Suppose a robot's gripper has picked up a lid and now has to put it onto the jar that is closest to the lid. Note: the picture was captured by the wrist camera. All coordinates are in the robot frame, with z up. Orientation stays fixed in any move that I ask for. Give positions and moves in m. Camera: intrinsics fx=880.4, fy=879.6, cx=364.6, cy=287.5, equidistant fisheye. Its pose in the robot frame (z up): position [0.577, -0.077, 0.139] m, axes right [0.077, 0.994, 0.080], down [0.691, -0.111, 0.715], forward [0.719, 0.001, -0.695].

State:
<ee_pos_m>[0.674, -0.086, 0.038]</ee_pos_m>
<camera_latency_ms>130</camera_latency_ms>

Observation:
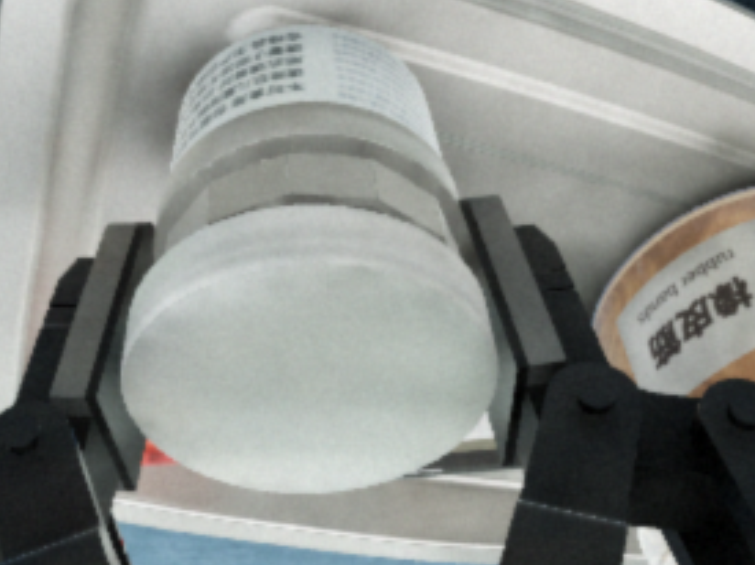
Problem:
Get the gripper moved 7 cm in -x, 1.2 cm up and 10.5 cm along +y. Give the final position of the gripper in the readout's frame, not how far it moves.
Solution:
[0.604, 0.019, 0.050]

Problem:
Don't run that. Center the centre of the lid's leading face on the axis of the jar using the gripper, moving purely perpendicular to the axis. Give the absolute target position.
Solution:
[0.674, -0.085, 0.038]
